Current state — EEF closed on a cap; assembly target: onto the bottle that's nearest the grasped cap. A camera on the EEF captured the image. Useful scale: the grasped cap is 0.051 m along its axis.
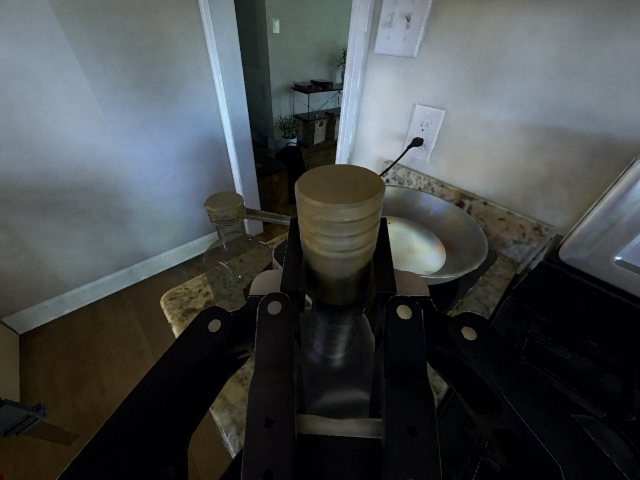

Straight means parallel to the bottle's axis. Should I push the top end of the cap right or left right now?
Right
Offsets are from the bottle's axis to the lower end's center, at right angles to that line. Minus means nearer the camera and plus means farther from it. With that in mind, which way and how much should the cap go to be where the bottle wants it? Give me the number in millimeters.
+2.8 mm
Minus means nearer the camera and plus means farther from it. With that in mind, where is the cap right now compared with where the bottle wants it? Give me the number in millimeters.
-2.8 mm
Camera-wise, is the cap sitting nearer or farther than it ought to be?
nearer
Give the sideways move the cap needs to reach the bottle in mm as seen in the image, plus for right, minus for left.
+2.5 mm
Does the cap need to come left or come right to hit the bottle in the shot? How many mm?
Right, 2.5 mm
